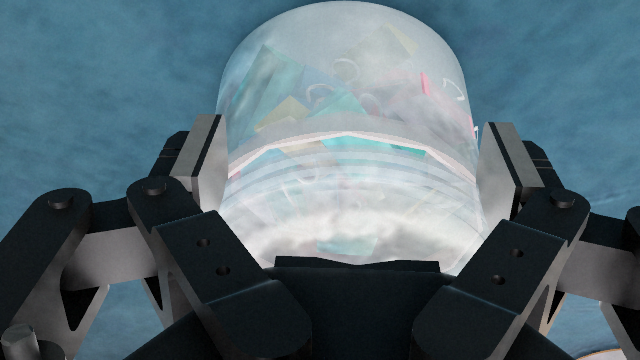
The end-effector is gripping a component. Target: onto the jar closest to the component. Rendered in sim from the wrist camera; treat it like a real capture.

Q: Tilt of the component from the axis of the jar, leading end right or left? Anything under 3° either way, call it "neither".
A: neither
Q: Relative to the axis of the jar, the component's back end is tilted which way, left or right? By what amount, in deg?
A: 1° left
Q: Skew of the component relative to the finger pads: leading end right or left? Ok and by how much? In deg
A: Can't tell exactly from this view: probably between 47° left and 26° right. I'd look again from closer, or from another side.
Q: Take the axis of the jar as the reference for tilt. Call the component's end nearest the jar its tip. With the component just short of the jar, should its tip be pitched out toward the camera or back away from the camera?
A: Out toward the camera
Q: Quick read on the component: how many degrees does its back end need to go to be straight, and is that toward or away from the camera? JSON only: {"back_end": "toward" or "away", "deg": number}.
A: {"back_end": "away", "deg": 4}
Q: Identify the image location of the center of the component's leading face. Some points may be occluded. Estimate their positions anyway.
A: [348, 259]
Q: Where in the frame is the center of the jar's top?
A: [343, 229]
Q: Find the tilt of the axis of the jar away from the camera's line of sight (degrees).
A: 54
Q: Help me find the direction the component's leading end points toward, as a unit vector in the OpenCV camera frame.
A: [0.03, -0.71, 0.70]
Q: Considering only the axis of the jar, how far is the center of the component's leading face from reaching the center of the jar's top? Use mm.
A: 12.5 mm
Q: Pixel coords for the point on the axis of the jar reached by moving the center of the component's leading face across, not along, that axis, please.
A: [343, 260]
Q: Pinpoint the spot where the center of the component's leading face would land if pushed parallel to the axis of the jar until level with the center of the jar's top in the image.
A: [347, 228]
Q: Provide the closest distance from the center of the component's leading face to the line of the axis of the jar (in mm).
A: 1.5
